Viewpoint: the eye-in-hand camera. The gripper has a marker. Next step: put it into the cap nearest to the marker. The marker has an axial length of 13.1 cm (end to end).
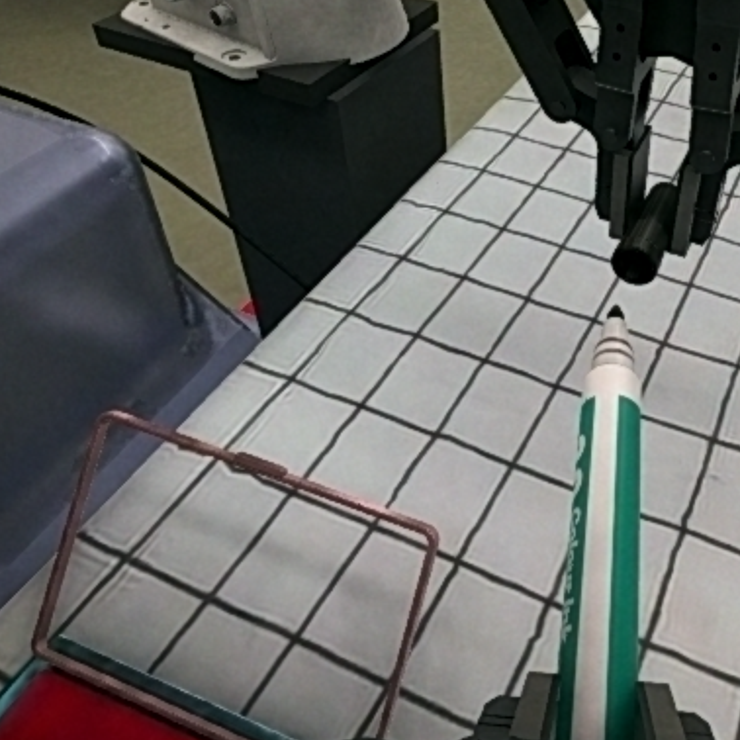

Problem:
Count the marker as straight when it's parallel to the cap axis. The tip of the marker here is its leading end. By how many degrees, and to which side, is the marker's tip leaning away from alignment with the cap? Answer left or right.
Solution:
16 degrees, left
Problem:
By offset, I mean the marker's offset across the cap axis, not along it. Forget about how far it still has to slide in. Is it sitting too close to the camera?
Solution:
Yes
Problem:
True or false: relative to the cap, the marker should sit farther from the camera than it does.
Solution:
True
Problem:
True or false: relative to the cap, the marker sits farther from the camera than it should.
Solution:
False
